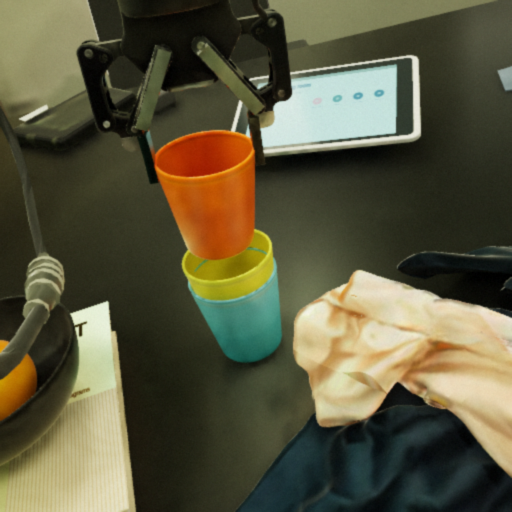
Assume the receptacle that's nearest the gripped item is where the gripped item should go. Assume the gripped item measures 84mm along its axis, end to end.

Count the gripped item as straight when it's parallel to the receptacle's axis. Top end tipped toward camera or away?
toward
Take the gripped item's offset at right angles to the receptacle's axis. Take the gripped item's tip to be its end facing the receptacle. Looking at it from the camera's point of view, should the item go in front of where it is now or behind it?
front
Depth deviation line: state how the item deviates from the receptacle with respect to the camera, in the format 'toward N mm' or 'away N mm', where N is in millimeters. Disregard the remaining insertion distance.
away 3.0 mm
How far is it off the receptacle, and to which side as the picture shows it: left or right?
1.9 mm to the left
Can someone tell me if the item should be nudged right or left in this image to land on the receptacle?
It should be nudged right.
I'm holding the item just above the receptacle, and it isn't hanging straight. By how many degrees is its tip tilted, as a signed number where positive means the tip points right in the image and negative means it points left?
-5°
